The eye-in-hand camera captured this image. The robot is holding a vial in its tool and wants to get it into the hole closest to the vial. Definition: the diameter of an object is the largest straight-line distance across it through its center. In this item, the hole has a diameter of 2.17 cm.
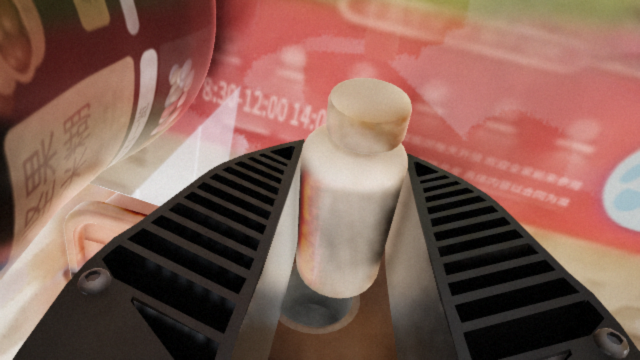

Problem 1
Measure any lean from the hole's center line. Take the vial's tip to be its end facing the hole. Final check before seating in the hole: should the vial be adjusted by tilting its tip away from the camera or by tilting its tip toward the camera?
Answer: It should be adjusted by tilting its tip 11° toward the camera.
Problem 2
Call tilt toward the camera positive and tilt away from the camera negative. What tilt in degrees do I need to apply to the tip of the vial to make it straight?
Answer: +11°
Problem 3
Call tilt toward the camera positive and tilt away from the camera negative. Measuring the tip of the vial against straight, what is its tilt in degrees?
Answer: -11°
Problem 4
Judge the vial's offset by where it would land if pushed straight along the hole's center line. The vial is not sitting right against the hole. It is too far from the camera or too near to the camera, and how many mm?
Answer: Too near to the camera, by 2.9 mm.
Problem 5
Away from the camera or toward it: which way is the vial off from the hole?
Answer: toward
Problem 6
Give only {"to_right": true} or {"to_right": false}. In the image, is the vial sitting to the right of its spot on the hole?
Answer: {"to_right": true}
